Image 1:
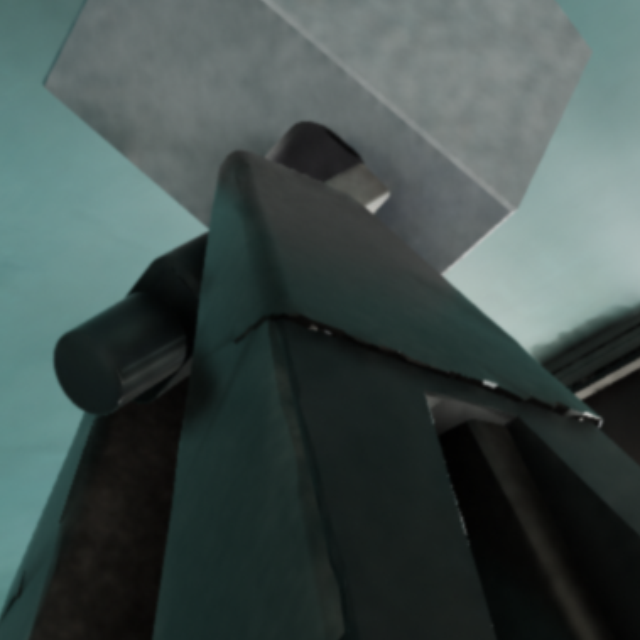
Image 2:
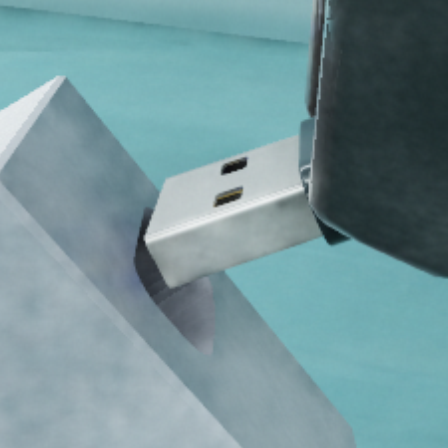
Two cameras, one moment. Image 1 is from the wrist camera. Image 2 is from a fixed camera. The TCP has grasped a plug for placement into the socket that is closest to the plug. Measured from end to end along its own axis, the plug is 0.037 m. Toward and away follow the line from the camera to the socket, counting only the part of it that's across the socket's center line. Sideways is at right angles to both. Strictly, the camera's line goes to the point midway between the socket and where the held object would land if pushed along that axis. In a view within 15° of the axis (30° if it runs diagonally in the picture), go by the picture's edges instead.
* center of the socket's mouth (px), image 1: (299, 189)
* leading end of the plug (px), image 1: (342, 214)
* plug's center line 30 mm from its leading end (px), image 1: (150, 334)
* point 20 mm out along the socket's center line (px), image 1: (205, 299)
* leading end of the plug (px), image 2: (168, 230)
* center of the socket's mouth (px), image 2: (178, 278)
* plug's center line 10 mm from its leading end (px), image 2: (291, 189)
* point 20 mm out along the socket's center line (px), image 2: (380, 150)
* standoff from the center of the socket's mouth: 0.003 m
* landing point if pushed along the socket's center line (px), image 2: (136, 250)
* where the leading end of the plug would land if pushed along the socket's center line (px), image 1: (353, 200)

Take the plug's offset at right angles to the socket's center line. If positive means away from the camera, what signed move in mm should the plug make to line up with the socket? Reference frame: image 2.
+5 mm

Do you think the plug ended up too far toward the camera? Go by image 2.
Yes

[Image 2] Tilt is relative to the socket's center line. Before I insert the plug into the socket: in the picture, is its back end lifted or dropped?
Dropped

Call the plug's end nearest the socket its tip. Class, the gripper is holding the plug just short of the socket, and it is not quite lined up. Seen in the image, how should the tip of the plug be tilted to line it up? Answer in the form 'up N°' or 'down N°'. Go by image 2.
down 14°

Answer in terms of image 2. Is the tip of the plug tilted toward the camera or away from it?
away

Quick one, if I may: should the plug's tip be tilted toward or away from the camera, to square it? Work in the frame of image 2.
Toward

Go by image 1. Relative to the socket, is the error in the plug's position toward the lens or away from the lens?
Toward the lens
